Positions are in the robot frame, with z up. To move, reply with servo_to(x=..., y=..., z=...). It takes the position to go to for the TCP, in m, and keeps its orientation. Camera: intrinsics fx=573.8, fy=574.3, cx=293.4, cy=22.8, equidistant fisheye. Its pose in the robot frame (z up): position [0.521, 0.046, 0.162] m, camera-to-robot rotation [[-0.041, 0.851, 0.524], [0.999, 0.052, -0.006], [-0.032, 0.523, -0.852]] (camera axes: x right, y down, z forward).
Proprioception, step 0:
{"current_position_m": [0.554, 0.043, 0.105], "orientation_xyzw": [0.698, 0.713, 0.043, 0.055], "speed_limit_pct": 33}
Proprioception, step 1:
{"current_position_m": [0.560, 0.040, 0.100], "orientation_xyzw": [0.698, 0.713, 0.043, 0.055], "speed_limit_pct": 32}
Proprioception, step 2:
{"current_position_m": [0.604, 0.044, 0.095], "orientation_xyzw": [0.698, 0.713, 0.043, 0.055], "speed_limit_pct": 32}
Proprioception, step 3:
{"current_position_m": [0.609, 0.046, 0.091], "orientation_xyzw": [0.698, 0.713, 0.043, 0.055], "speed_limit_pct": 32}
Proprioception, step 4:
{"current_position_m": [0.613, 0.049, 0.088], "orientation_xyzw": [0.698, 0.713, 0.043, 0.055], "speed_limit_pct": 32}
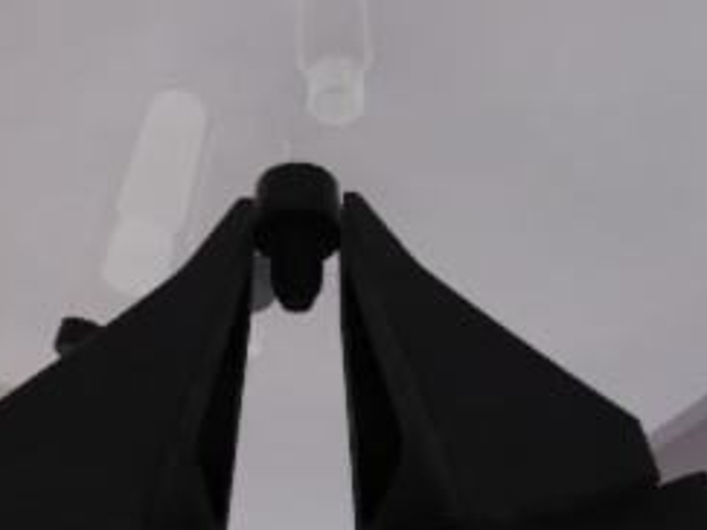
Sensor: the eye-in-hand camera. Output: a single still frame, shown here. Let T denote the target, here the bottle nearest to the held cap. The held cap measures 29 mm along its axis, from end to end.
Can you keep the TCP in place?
servo_to(x=0.613, y=0.049, z=0.088)
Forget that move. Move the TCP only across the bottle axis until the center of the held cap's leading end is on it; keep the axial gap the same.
servo_to(x=0.605, y=0.057, z=0.088)
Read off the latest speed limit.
32%
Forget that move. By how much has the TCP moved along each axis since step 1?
[0.053, 0.009, -0.012]
